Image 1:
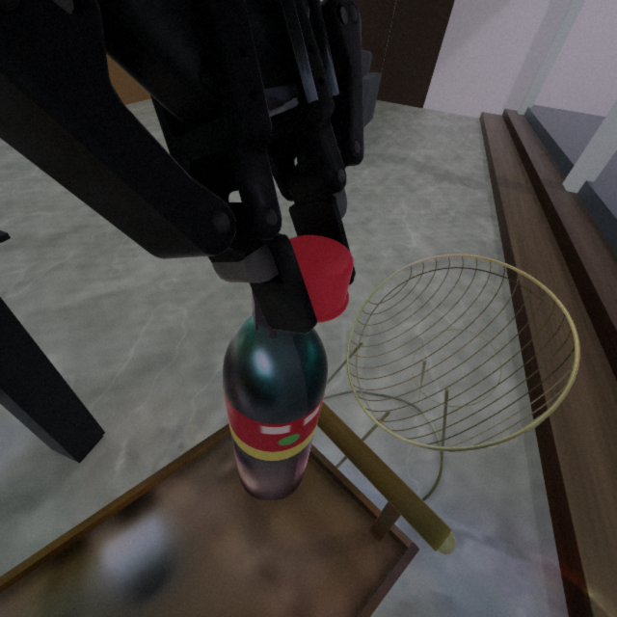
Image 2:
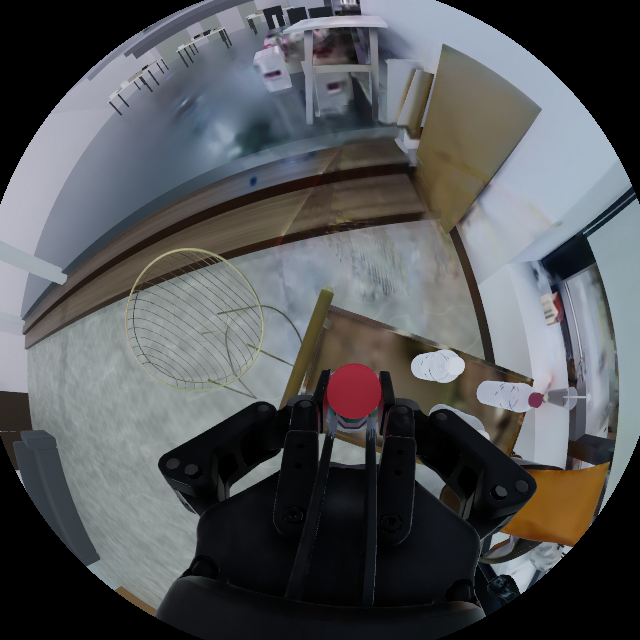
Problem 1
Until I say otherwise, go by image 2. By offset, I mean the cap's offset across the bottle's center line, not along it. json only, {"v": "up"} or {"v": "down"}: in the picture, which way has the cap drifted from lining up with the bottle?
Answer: {"v": "up"}
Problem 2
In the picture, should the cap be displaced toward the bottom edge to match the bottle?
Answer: Yes
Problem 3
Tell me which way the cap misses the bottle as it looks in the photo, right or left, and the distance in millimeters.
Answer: Right, 1 millimeter
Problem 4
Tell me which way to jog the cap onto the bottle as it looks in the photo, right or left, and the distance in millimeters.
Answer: Left, 1 millimeter
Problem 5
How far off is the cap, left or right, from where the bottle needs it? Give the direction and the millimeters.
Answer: 1 mm right
